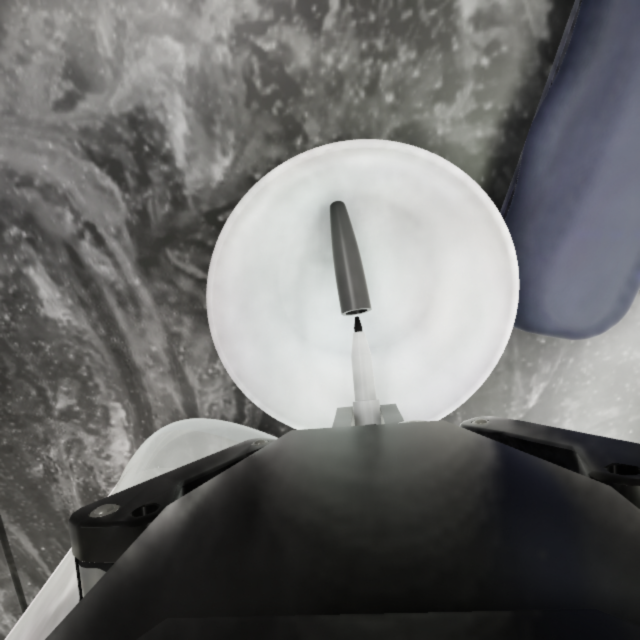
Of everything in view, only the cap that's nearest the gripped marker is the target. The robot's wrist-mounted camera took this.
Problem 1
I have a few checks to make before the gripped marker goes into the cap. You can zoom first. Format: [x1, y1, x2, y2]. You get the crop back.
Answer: [310, 300, 410, 400]
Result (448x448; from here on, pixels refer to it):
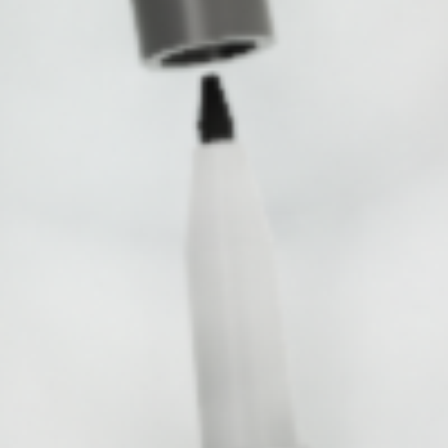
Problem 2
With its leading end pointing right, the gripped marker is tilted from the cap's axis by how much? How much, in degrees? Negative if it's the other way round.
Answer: 4
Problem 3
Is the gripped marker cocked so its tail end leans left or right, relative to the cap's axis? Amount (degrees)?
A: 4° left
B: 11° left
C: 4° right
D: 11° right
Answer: A
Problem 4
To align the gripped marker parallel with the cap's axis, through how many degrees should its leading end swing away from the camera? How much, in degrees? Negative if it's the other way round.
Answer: -1
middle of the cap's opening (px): x=209, y=53
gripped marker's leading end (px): x=209, y=71
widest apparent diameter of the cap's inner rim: 100 px
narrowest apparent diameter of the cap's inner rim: 18 px
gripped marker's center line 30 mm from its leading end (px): x=244, y=395
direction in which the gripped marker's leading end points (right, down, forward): [-0.09, -0.98, 0.18]
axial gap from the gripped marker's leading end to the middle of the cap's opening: 2 mm
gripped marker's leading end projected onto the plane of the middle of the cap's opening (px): x=206, y=54
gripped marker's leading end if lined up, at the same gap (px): x=212, y=71
